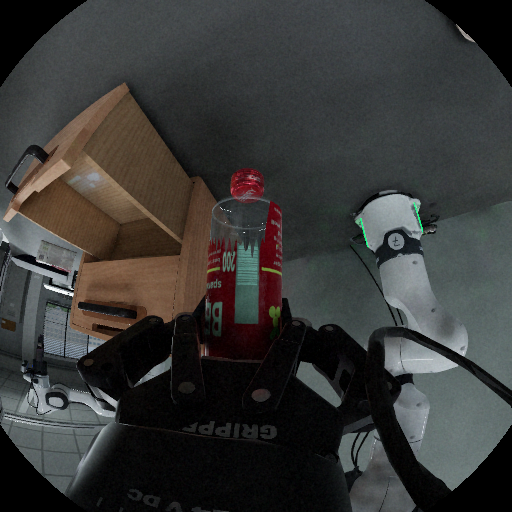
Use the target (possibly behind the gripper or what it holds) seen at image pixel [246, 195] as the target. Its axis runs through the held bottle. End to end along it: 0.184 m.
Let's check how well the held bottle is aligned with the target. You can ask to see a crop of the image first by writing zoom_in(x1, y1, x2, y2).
zoom_in(150, 170, 340, 360)
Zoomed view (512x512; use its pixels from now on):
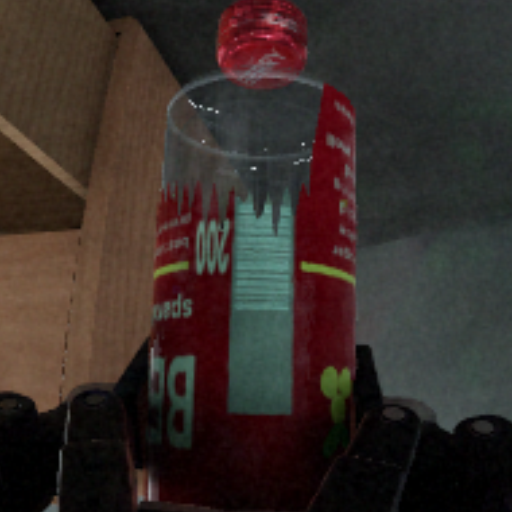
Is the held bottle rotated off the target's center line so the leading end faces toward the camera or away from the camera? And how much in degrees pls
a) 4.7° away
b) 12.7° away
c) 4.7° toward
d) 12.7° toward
c
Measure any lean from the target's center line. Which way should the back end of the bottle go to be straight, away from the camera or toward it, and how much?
Toward the camera, 4.7 degrees.
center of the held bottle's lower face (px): [260, 108]
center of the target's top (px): [261, 68]
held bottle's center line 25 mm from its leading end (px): [257, 188]
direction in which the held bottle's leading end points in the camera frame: [0.02, -0.96, 0.29]
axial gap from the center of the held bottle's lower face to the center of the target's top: 14.2 mm
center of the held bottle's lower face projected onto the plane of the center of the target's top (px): [262, 69]
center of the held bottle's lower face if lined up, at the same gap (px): [259, 106]
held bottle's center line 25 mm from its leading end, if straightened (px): [257, 185]
